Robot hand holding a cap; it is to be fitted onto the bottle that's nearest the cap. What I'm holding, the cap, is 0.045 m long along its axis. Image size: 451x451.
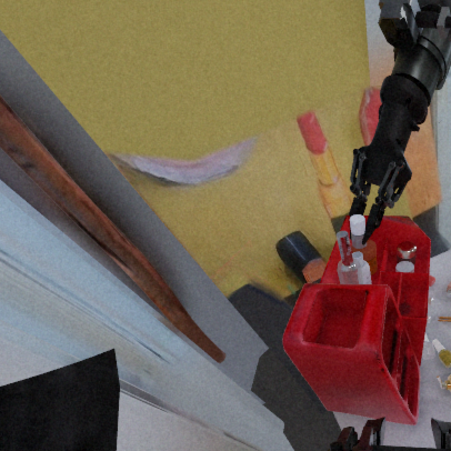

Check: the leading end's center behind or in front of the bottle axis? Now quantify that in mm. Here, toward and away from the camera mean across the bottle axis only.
Unclear from this view: somewhere between 1 mm in front and 13 mm behind. I'd look again from closer, or from another side.
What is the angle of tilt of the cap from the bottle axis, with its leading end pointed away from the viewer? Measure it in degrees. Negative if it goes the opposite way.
2
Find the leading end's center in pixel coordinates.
(359, 244)
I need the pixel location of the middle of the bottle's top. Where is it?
(357, 254)
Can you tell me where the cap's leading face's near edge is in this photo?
(360, 249)
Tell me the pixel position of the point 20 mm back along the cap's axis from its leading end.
(358, 233)
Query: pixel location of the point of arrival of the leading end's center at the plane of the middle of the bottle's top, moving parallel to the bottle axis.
(360, 252)
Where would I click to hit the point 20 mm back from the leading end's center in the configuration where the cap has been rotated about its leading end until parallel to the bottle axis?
(358, 233)
